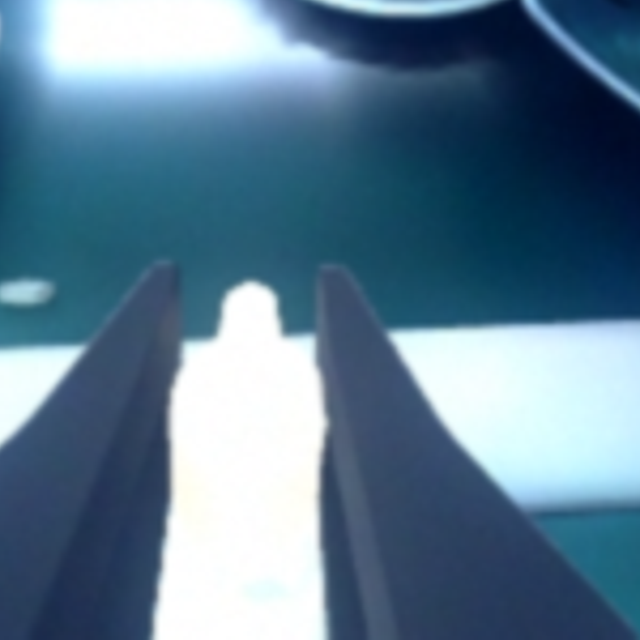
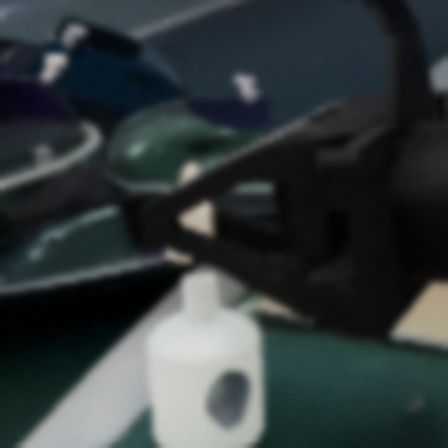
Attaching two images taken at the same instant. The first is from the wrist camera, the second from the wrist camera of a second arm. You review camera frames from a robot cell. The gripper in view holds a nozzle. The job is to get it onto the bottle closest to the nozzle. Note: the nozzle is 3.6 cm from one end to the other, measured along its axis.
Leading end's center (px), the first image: x=247, y=485
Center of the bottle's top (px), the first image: x=264, y=555
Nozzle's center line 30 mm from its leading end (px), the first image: x=241, y=333
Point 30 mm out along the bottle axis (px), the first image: x=264, y=410
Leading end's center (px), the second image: x=189, y=253
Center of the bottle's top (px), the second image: x=199, y=279
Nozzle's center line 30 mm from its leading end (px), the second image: x=187, y=181
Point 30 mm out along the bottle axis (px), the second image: x=193, y=208
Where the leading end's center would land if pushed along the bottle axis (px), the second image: x=192, y=280
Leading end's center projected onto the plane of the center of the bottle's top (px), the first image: x=248, y=536
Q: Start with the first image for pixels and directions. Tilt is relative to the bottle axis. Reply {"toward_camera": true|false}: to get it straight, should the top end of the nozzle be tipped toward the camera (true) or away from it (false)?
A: {"toward_camera": false}
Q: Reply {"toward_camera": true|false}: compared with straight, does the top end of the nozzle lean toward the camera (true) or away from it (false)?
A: {"toward_camera": true}
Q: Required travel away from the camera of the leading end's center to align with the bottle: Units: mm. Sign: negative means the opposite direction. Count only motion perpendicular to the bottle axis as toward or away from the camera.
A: -2.1
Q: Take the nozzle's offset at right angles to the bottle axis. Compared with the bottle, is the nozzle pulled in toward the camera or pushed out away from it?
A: Pushed out
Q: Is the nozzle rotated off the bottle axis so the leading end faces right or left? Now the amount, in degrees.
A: 0°
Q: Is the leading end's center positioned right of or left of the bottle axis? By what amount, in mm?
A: Left, 1.9 mm
